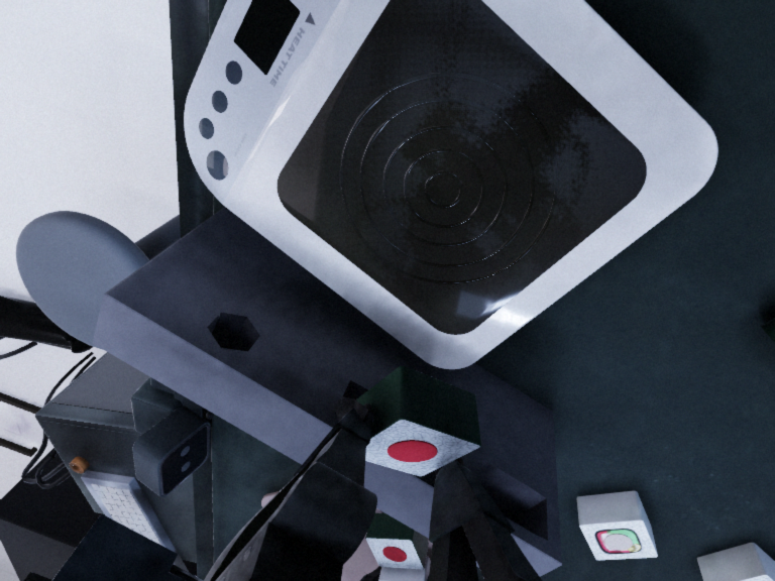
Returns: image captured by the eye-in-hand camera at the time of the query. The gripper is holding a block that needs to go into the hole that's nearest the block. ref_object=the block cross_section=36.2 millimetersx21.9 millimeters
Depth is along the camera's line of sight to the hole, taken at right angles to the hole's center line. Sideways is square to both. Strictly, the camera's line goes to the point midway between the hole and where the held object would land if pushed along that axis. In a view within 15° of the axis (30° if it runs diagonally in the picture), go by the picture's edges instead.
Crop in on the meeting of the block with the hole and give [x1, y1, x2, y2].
[220, 311, 490, 581]
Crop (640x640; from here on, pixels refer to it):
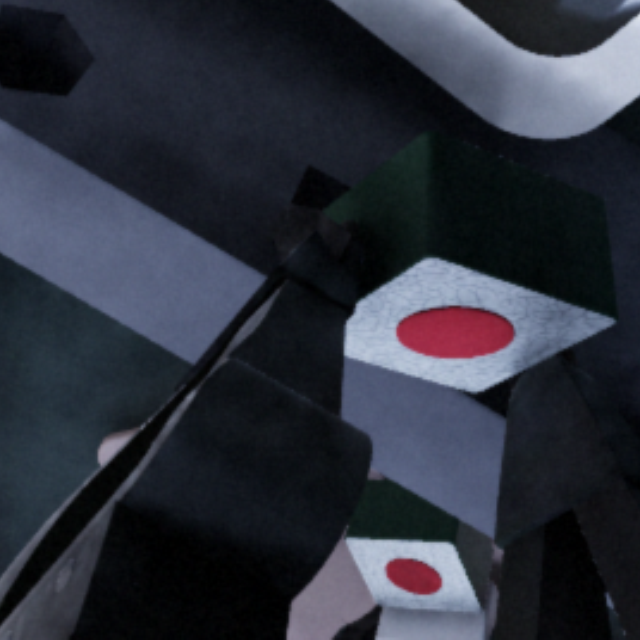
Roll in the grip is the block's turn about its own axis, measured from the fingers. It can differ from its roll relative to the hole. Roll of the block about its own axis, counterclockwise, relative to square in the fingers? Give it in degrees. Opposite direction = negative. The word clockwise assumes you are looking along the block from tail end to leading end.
+16
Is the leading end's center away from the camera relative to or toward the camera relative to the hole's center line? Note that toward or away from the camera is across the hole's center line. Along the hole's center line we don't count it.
Toward
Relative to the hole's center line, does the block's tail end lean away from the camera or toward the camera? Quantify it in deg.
Toward, 3 degrees
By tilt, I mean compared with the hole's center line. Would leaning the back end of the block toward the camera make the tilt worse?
Yes
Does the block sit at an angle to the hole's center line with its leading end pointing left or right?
Left
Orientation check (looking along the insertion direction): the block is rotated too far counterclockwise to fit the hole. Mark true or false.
True
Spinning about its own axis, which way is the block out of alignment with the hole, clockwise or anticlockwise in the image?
It's out anticlockwise.
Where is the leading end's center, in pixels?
[390, 309]
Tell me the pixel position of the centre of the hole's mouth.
[374, 253]
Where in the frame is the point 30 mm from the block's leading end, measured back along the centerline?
[498, 241]
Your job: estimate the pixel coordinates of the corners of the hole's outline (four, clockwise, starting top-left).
[309, 162], [468, 258], [445, 351], [270, 247]
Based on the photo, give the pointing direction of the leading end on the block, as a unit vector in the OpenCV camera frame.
[-0.56, 0.54, 0.62]
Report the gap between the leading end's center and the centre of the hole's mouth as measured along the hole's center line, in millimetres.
10.7 mm
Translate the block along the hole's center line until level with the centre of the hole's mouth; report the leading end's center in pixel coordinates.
[361, 339]
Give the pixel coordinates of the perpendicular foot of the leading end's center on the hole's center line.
[402, 222]
